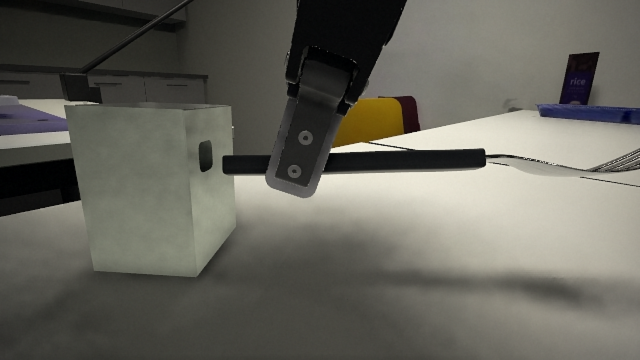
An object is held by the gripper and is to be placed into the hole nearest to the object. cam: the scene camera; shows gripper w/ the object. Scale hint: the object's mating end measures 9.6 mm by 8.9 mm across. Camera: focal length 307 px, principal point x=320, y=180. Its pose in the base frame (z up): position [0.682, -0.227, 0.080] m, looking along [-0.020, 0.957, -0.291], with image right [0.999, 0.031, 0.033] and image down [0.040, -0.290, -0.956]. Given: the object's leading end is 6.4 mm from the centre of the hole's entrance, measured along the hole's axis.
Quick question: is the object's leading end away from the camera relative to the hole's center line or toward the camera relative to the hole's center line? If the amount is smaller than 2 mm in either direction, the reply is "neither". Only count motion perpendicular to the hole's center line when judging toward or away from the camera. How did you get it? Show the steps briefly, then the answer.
Leading end at x=225, y=165, hole at x=206, y=156
Gap along the axis ≈ 6.4 mm
Pushed straight in, it lands at x=211, y=165
Its miss has a component of 5.2 px away from the camera
Scale that way ≈ 0.93 px/mm
Offset = 5.2 / 0.93 = 5.6 mm
Answer: away

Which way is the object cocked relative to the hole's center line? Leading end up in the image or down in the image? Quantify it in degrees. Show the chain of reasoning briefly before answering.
Leading end at x=225, y=165
50 mm back along its center line: x=336, y=163
If it were straight, that would be at x=336, y=171
The difference has a component of 7.9 px up in the image
At about 2.27 px/mm, that's 7.9 / 2.27 = 3.5 mm
Its rear end leans asin(3.5 / 50) = 4° that way, so its leading end points down in the image
Answer: down, 4°

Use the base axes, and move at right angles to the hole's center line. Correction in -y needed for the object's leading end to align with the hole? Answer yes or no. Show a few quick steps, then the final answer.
Move down in the image ≈ -3.9 mm, along [-0.01, -0.25, -0.97]
Move away from the camera ≈ -5.6 mm, along [0.03, 0.97, -0.25]
y: -3.9 × -0.25 + -5.6 × 0.97 = -4.5 mm
Answer: yes

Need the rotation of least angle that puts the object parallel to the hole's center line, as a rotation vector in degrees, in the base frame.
[0, 4, -1]

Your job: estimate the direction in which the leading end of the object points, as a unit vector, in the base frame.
[-1.00, 0.01, -0.07]

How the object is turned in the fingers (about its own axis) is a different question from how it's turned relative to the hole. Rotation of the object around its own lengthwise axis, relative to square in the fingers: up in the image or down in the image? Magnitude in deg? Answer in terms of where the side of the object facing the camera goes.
up, 27°

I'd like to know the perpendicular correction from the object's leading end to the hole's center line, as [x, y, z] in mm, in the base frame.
[-0.1, -4.5, 5.2]

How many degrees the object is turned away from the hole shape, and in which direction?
21° clockwise
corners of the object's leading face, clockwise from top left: x=221, y=154, x=228, y=158, x=228, y=176, x=221, y=174
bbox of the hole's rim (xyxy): [198, 140, 212, 172]
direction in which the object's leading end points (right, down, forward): [-1.00, 0.02, 0.05]
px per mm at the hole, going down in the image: 2.3
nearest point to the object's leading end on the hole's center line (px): x=220, y=156
